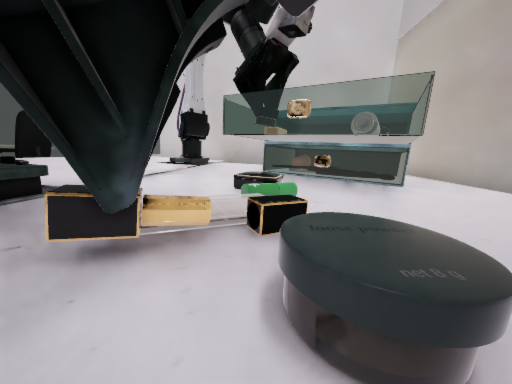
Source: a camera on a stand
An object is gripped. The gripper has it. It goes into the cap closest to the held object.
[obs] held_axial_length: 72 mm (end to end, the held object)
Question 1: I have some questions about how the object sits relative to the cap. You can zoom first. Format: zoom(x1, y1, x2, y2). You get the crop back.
zoom(80, 110, 270, 300)
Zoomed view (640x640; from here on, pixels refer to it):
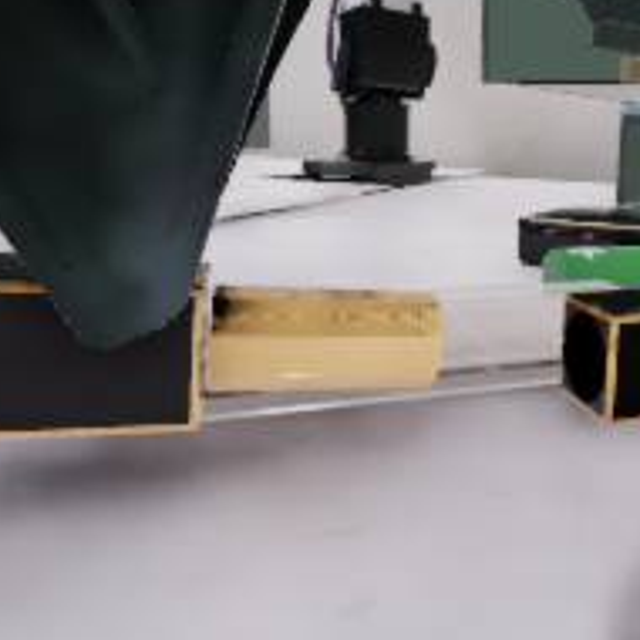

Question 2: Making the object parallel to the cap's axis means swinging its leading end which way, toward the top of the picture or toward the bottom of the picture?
up

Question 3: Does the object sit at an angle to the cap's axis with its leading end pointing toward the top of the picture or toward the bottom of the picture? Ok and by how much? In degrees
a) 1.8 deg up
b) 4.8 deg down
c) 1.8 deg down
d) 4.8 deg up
b

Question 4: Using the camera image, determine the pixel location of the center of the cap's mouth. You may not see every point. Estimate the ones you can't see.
(583, 356)

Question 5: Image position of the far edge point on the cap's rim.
(564, 357)

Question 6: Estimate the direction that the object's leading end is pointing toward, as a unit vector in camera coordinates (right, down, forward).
[0.90, 0.04, 0.44]

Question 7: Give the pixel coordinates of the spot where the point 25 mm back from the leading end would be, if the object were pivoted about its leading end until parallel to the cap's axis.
(282, 350)

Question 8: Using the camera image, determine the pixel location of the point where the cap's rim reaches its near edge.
(606, 355)

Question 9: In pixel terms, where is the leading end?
(430, 338)

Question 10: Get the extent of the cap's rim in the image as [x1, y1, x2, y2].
[563, 310, 606, 402]

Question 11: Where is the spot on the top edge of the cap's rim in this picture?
(579, 310)

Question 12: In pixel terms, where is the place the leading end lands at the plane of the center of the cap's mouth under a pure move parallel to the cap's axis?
(581, 326)
